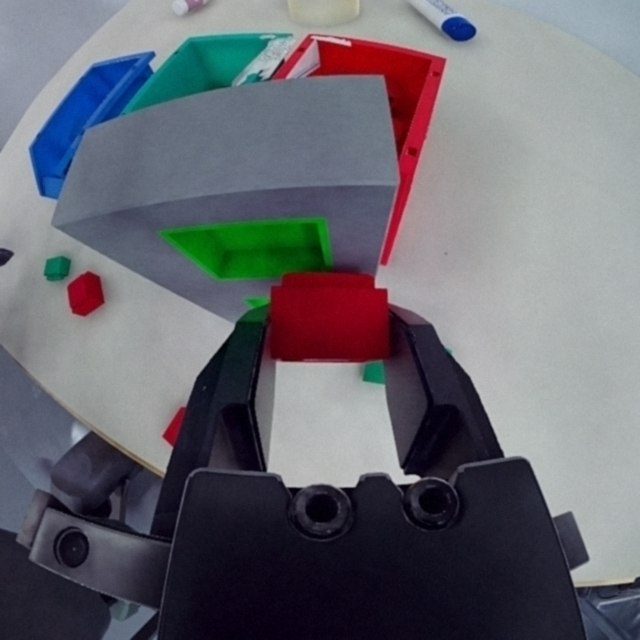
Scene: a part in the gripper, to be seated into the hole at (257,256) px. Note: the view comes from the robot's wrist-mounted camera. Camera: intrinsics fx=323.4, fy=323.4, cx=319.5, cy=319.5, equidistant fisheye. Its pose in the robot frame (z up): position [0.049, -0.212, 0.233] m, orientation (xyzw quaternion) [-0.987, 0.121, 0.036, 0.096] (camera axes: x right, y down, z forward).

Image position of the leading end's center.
[326, 285]
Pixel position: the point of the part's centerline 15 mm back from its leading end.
[326, 333]
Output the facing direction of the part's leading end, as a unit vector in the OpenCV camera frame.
[0.01, -0.99, 0.16]
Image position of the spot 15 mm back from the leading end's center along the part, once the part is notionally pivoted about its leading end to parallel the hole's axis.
[326, 333]
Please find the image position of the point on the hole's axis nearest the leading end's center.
[256, 270]
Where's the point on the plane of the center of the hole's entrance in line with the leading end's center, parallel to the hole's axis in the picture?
[326, 272]
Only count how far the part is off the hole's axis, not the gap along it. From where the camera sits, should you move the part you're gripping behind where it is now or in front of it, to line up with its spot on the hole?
In front
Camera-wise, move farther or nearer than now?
Nearer
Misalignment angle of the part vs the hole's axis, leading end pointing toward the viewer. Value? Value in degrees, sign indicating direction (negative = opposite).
1.2
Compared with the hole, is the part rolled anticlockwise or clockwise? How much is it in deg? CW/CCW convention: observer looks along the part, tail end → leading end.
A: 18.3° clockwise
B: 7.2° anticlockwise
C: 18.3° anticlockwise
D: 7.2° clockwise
D
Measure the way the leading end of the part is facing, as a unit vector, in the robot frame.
[0.24, 0.97, 0.02]
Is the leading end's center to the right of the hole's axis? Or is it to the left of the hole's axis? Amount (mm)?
20 mm right
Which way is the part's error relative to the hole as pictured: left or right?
Right
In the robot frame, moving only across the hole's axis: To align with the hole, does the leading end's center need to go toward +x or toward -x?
-x
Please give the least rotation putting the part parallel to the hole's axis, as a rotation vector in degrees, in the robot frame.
[-1, 0, 0]
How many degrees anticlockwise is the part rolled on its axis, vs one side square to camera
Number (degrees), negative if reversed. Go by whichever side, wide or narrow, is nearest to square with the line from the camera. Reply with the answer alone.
-3.4
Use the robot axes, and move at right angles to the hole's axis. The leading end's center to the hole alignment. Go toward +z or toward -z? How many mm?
16 mm +z
